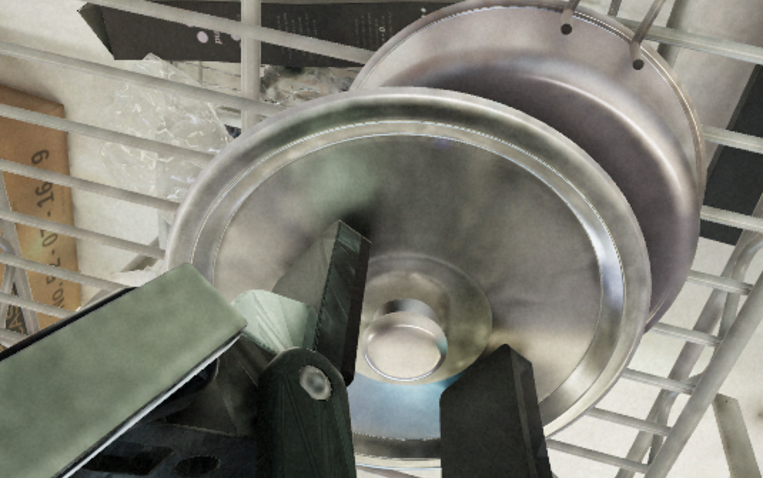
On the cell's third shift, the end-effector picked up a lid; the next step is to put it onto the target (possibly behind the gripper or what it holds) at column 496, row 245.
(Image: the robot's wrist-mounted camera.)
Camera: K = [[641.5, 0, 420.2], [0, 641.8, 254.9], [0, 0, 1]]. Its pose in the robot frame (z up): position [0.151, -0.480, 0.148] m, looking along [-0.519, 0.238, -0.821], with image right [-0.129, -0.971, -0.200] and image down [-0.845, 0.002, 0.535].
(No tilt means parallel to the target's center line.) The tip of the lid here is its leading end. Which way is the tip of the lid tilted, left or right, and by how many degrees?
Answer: Left, 10 degrees
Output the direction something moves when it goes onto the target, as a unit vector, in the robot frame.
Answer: [0.00, 0.00, -1.00]
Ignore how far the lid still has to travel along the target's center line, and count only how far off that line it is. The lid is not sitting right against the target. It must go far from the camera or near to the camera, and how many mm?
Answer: Near to the camera, by 8.3 mm.
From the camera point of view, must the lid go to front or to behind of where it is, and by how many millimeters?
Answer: To front, 8.3 mm
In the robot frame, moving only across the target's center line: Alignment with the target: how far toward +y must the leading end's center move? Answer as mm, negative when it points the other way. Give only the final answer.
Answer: -17.1
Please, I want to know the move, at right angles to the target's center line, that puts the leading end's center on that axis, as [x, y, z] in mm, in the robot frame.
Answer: [2.9, -17.1, 0.0]
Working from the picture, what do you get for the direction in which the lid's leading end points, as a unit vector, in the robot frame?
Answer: [0.05, 0.17, -0.98]
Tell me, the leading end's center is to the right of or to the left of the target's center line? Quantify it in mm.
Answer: left, 15.2 mm
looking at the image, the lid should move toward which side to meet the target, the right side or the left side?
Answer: the right side
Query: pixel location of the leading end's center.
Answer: [406, 310]
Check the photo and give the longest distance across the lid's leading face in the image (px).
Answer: 405 px
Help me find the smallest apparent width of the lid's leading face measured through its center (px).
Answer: 318 px
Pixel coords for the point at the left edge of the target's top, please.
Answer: [322, 197]
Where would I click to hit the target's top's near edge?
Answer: [553, 68]
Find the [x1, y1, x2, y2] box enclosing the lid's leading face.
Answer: [206, 123, 610, 441]
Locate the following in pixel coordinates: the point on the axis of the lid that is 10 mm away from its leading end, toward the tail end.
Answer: [404, 342]
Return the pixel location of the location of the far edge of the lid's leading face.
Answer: [376, 439]
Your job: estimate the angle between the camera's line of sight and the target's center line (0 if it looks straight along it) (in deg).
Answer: 32°
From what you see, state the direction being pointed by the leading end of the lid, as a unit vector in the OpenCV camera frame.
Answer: [0.03, -0.57, 0.82]
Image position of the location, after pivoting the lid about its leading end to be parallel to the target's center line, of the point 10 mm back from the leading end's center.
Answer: [395, 340]
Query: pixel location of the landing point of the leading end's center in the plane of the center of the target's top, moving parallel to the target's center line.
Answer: [426, 256]
